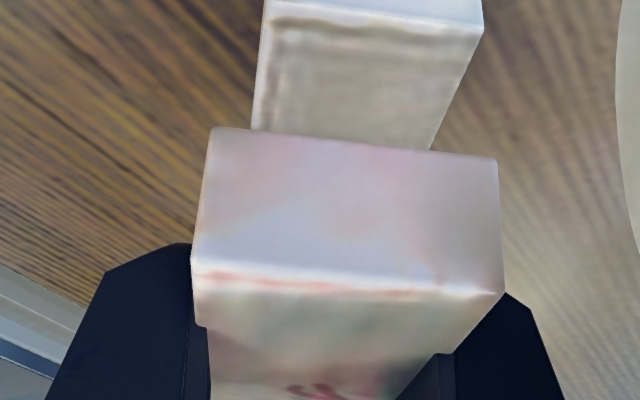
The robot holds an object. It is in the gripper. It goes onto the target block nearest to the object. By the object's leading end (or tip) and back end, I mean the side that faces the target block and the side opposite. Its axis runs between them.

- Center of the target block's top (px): [356, 87]
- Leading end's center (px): [321, 260]
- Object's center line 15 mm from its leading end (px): [314, 372]
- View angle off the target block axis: 48 degrees
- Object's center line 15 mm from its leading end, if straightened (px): [317, 369]
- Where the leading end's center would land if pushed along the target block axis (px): [327, 118]
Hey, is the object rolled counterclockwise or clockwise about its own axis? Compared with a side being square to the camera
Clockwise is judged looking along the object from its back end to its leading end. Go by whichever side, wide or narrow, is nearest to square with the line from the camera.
Clockwise
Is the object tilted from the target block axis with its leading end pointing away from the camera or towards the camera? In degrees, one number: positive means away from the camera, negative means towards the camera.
-4
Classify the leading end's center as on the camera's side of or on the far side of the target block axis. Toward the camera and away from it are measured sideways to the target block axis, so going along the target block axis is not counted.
Far side
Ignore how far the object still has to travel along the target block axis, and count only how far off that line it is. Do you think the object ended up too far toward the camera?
No
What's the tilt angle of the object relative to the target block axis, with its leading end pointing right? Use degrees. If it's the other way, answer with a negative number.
1
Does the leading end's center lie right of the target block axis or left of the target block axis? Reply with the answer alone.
Left
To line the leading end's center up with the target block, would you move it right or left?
Right
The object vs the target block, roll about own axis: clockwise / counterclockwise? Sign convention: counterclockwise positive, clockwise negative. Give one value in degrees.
2
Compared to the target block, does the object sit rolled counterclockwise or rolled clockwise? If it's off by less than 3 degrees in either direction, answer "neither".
neither
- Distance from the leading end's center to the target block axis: 8.1 mm
